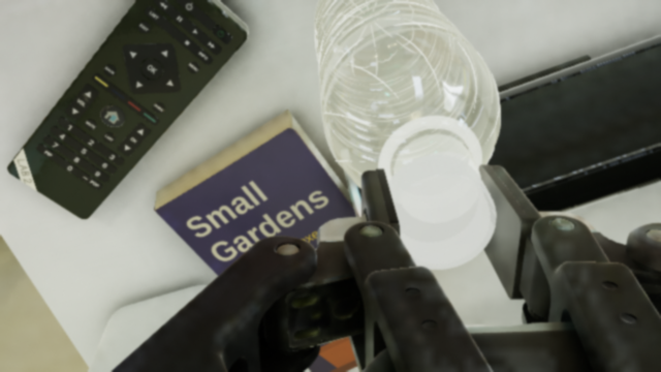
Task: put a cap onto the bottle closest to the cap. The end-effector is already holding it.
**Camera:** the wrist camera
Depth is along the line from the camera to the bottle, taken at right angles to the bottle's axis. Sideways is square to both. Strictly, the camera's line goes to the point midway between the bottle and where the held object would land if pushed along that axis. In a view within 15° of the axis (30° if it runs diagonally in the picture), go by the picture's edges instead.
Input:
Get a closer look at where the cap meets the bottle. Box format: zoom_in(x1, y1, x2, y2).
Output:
zoom_in(360, 70, 560, 270)
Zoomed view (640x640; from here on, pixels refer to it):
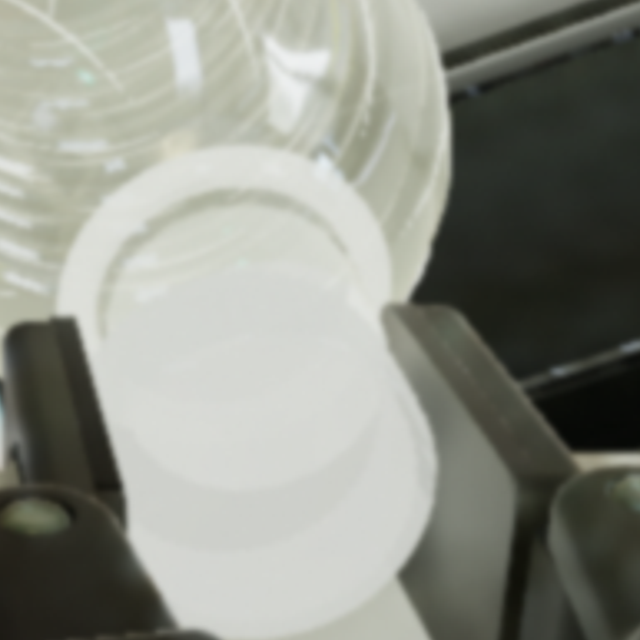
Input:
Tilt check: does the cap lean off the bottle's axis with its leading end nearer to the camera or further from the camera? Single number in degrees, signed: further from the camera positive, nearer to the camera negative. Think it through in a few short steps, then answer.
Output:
If it were straight, the cap would be seen about 34° from end-on
It's seen about 27° from end-on
Its tail end leans 34 - 27 = 7° nearer to the camera, so its leading end points further from the camera
Final answer: 7
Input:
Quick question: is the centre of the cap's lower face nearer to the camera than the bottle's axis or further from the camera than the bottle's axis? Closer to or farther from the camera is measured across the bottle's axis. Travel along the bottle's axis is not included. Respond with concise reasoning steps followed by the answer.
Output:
Leading end at [234, 424], bottle at [256, 379]
Gap along the axis ≈ 3.9 mm
Pushed straight on, it lands at [225, 401]
Its miss has a component of 9.4 px further from the camera
Scale that way ≈ 9.35 px/mm
Offset = 9.4 / 9.35 = 1.0 mm
Final answer: Further
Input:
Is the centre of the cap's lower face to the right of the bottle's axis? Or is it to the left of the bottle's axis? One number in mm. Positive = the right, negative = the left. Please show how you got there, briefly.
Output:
Leading end at [234, 424], bottle at [256, 379]
Gap along the axis ≈ 3.9 mm
Pushed straight on, it lands at [225, 401]
Its miss has a component of 36.3 px to the left
Scale that way ≈ 11.33 px/mm
Offset = 36.3 / 11.33 = 3.2 mm
Final answer: -3.2
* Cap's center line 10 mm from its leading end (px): [256, 475]
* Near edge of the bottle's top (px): [213, 270]
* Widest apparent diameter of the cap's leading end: 336 px
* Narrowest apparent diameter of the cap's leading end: 295 px
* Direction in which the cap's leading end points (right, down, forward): [-0.02, -0.40, 0.92]
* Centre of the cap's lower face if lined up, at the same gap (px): [265, 402]
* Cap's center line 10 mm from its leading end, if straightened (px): [258, 487]
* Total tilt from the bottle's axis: 7°
